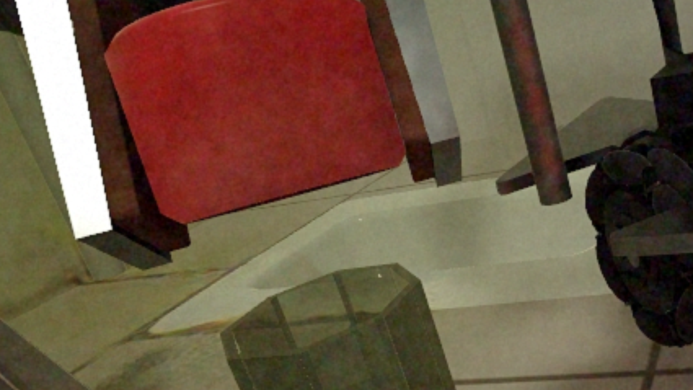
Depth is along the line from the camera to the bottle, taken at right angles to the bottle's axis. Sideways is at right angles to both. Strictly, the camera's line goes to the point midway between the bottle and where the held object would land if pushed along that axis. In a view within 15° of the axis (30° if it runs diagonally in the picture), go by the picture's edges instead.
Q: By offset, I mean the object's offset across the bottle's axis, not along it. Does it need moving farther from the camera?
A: No.

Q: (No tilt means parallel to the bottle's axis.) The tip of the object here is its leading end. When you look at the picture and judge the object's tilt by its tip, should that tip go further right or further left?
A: The tip should go further right.

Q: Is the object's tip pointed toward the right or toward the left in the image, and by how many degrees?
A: Toward the left, 2°

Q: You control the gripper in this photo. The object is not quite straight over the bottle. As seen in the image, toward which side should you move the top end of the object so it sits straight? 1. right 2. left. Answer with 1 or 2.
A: 2

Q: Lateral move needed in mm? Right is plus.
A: -2 mm

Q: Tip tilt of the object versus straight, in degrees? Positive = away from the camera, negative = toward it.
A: -11°

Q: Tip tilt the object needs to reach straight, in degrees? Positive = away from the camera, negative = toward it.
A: +11°

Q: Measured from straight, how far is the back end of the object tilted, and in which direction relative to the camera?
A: 11°, away from the camera
